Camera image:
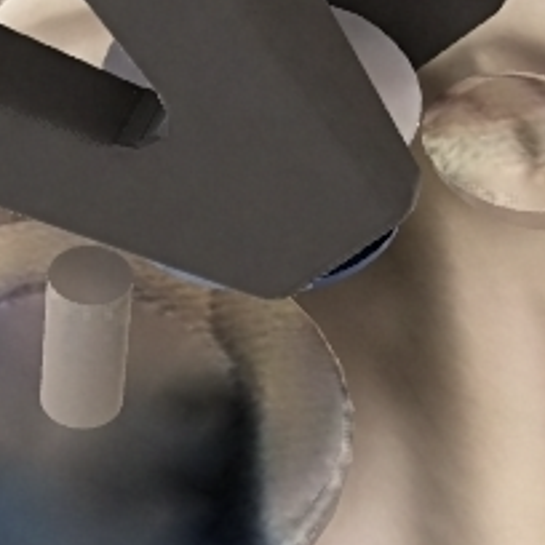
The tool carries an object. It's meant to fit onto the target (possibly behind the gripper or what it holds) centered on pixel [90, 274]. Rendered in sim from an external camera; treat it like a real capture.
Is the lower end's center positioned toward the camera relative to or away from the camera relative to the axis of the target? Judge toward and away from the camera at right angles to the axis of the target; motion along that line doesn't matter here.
away

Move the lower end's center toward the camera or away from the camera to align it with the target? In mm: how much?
6.7 mm toward

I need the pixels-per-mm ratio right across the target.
15.3

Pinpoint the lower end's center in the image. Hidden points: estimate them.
[251, 183]

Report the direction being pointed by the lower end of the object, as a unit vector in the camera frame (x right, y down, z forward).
[-0.16, 0.72, 0.67]

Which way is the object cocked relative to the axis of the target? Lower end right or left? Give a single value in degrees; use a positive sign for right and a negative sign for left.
0

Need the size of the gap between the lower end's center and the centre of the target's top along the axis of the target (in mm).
3.4

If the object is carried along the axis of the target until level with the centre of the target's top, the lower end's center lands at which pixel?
[247, 219]
